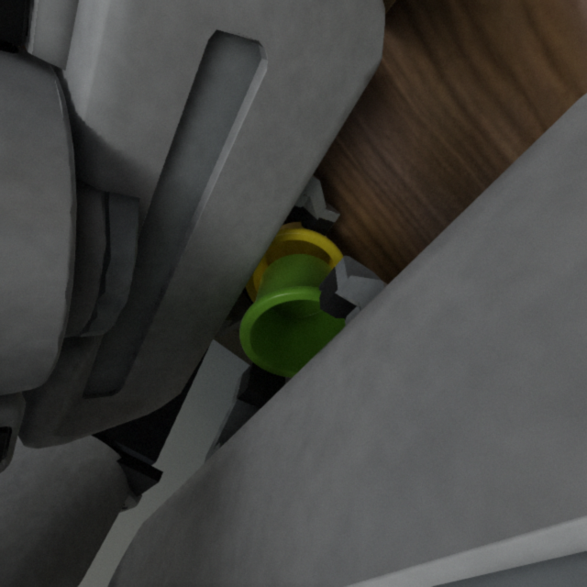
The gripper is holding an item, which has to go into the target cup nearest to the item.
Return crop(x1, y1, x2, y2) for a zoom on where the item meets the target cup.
crop(190, 170, 390, 370)
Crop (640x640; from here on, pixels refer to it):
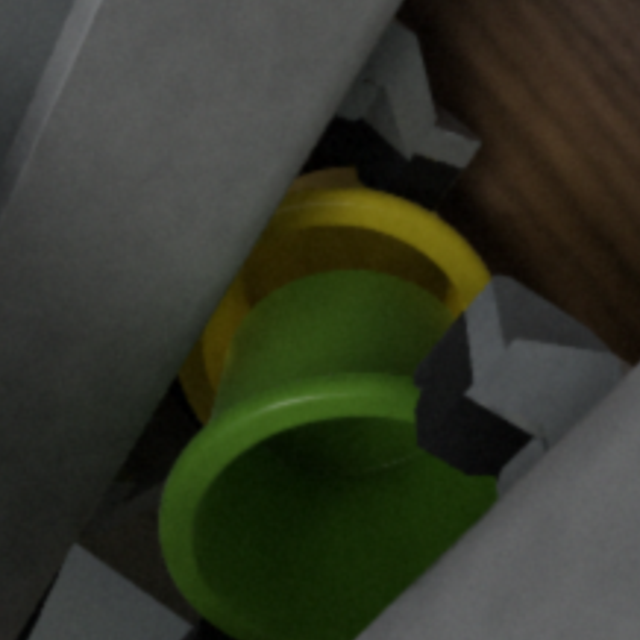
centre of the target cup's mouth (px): (337, 356)
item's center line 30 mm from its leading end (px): (354, 507)
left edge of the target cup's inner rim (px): (202, 344)
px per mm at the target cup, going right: 6.1
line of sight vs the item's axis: 35°
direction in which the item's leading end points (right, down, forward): [-0.01, -0.60, 0.80]
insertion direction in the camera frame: [0.05, -0.49, 0.87]
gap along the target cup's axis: 5 mm
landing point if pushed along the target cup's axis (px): (349, 362)
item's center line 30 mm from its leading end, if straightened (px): (340, 485)

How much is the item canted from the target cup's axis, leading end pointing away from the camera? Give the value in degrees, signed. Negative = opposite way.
-7

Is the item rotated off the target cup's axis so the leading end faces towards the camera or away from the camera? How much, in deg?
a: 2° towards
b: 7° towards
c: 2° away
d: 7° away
b

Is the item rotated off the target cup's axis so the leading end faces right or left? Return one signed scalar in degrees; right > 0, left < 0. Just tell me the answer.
-4

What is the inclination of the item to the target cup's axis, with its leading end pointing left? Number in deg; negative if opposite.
4

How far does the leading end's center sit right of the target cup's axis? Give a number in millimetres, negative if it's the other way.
2

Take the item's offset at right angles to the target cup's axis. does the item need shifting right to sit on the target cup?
no
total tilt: 8°
